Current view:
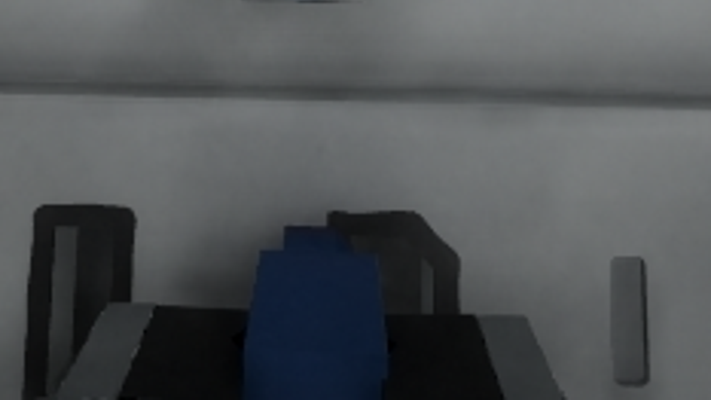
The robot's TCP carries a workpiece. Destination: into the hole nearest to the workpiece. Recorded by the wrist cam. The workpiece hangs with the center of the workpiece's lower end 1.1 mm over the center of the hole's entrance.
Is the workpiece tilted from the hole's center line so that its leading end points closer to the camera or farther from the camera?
closer
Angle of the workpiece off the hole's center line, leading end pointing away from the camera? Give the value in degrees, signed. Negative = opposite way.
-7
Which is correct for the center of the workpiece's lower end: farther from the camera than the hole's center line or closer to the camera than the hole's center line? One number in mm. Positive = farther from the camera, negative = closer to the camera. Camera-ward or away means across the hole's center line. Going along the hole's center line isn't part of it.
-3.6
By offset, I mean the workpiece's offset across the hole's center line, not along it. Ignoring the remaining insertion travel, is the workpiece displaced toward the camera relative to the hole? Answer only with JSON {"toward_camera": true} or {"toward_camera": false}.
{"toward_camera": true}
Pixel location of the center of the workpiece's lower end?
(317, 298)
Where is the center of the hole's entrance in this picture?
(391, 320)
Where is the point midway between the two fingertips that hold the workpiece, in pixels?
(314, 374)
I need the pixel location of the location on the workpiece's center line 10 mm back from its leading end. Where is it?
(316, 352)
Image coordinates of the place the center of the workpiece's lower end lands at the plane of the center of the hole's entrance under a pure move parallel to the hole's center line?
(317, 294)
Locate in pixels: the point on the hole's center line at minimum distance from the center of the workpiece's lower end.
(392, 324)
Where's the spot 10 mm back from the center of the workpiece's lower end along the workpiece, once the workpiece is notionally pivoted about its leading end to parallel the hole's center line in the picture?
(317, 340)
